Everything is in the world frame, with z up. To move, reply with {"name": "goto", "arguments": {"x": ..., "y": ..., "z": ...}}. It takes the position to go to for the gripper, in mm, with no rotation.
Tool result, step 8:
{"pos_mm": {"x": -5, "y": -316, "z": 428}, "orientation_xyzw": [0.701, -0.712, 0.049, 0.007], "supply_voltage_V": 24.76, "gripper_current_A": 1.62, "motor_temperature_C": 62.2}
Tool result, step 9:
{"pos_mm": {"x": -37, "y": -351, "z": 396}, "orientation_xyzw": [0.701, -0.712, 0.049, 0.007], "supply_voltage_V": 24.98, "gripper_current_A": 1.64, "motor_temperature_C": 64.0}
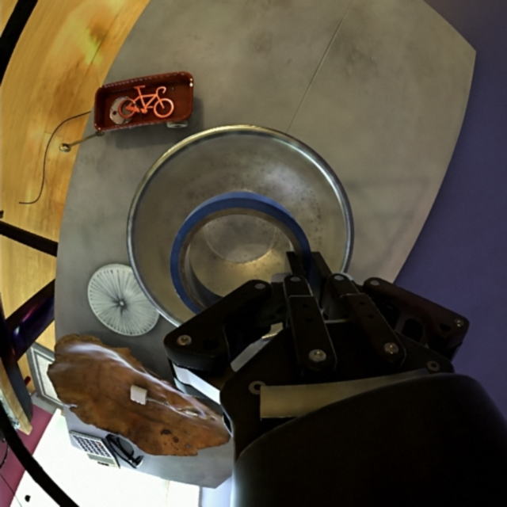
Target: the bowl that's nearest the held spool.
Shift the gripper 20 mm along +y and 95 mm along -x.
{"name": "goto", "arguments": {"x": -132, "y": -331, "z": 396}}

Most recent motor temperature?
64.0 C
